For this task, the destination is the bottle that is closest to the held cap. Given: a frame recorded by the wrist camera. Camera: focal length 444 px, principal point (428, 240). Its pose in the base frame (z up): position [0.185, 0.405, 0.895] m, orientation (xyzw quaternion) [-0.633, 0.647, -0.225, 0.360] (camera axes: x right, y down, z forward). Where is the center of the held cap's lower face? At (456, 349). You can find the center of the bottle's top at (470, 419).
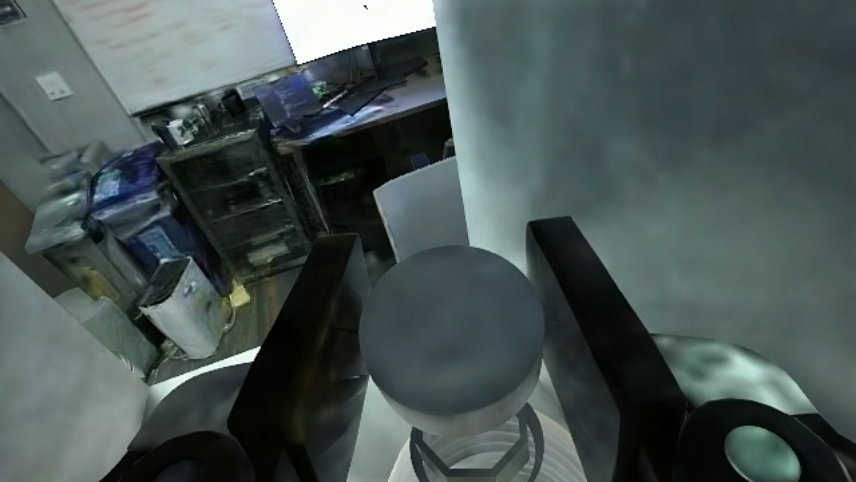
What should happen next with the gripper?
Swing the held cap's upper end 11.8° away from the camera, pivoting on its lower end. Shift the held cap 2.0 mm toward the camera. Then slide it straight on.

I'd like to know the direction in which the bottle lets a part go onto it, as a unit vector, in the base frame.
[0.00, 0.00, -1.00]

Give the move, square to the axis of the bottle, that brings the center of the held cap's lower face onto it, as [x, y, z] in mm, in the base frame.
[-2.0, 0.0, 0.0]

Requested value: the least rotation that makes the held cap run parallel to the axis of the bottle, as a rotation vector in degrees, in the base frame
[-2, 12, 0]
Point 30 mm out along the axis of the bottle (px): (445, 320)
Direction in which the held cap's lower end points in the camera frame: [0.15, 0.60, 0.78]

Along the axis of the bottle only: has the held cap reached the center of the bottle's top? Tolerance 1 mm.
No
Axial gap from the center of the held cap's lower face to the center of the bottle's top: 19.7 mm
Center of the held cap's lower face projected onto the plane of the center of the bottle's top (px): (470, 409)
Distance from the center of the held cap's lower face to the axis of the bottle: 2.0 mm
